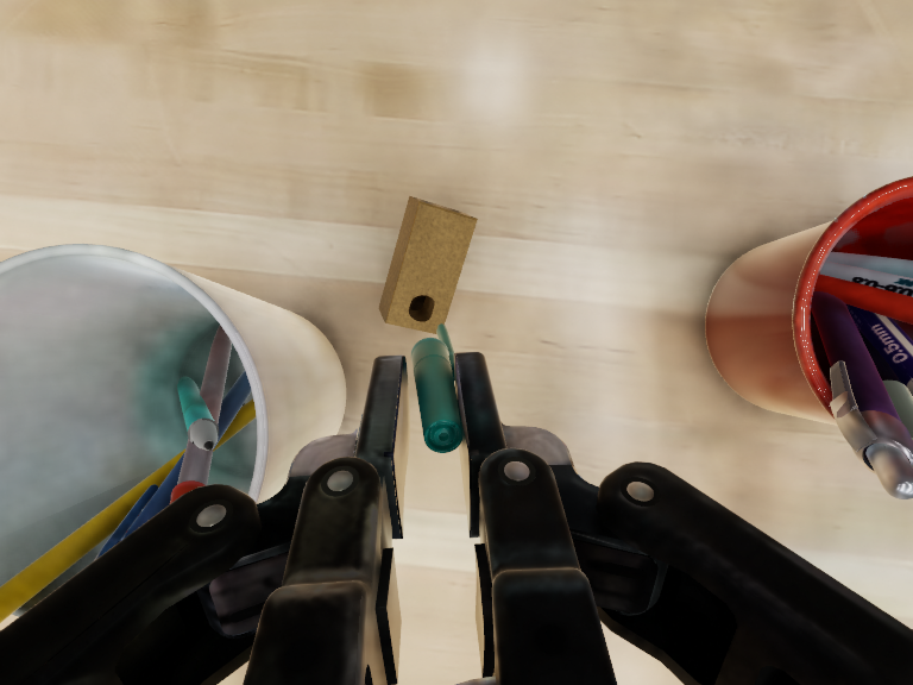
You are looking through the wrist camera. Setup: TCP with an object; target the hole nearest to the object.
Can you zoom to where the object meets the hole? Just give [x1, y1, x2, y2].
[360, 250, 500, 390]
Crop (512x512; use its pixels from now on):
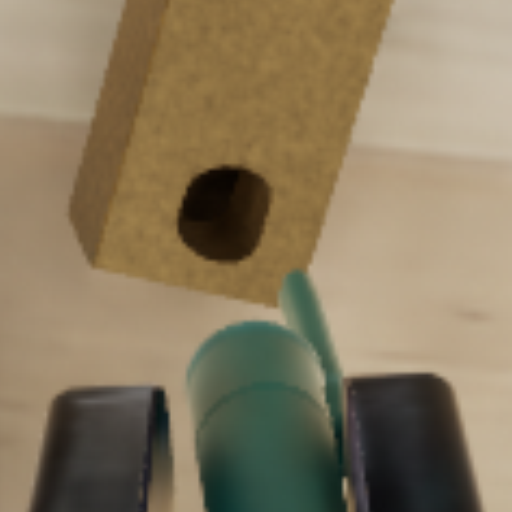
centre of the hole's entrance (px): (223, 213)
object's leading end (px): (294, 285)
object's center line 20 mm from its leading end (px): (315, 383)
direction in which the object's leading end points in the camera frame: [-0.10, -0.38, 0.92]
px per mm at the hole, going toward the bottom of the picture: 9.7
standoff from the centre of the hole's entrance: 32.5 mm
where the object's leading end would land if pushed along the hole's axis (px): (216, 178)
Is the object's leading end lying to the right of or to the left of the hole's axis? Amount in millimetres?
0.6 mm left
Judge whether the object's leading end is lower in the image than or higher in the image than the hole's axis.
higher
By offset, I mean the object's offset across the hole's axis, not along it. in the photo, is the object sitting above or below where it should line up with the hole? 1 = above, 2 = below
1
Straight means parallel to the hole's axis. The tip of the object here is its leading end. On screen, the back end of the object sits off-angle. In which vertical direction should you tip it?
Up
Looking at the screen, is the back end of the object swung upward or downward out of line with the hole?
downward
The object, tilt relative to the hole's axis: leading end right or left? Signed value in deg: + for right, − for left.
9
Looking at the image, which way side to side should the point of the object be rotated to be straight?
Left
